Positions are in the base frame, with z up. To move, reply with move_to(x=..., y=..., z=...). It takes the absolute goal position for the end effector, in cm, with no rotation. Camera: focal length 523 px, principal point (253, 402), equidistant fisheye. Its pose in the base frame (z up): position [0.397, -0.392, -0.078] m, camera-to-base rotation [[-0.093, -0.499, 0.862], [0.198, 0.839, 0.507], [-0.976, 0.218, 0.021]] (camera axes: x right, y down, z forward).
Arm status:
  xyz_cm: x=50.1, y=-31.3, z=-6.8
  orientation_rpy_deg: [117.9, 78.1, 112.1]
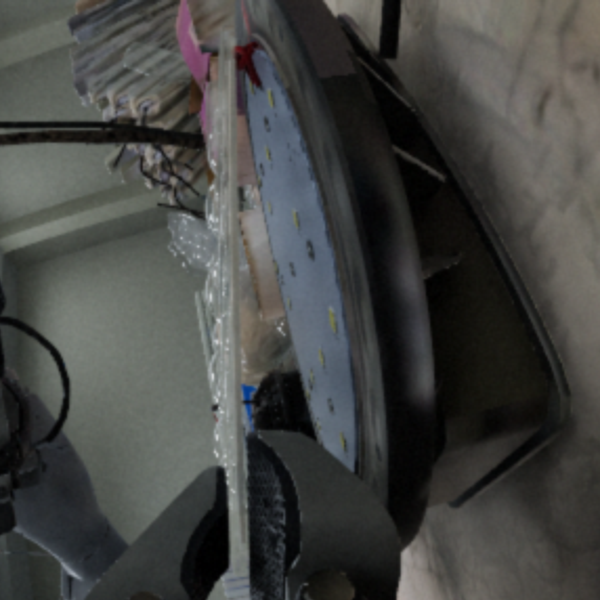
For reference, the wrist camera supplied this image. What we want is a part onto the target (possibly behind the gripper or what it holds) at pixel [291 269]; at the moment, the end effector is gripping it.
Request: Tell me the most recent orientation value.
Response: [117.9, 78.1, 112.1]
